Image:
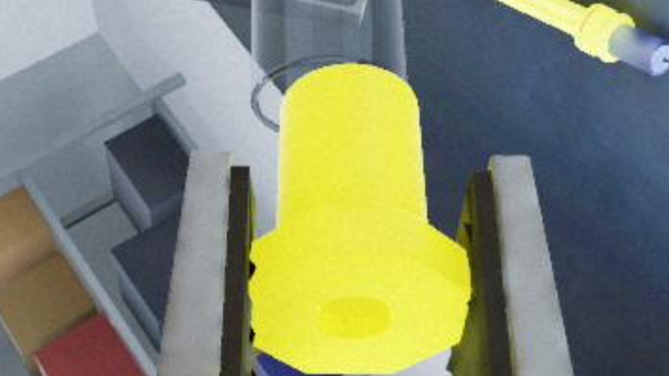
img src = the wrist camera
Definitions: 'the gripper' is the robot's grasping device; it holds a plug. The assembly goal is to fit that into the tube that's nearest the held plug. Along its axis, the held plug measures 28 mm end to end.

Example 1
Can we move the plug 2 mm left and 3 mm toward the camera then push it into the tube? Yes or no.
No. That move goes the wrong way. Tilt the plug's rear end 10° away from the camera, pivoting on its leading end. Move the plug 2 mm left and 3 mm away from the camera. Then slide it straight in.
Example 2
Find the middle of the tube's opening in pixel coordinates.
(329, 103)
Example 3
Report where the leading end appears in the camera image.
(349, 108)
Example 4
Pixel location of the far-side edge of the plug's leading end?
(350, 152)
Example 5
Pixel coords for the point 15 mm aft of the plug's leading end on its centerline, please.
(351, 212)
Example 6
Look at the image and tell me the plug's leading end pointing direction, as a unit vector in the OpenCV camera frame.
[-0.02, -0.75, 0.66]
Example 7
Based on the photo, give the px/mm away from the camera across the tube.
4.4
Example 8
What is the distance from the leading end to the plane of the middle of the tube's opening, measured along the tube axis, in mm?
3 mm
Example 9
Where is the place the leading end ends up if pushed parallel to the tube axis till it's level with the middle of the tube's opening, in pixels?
(348, 89)
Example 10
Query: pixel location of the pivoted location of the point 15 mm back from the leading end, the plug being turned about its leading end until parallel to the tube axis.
(354, 224)
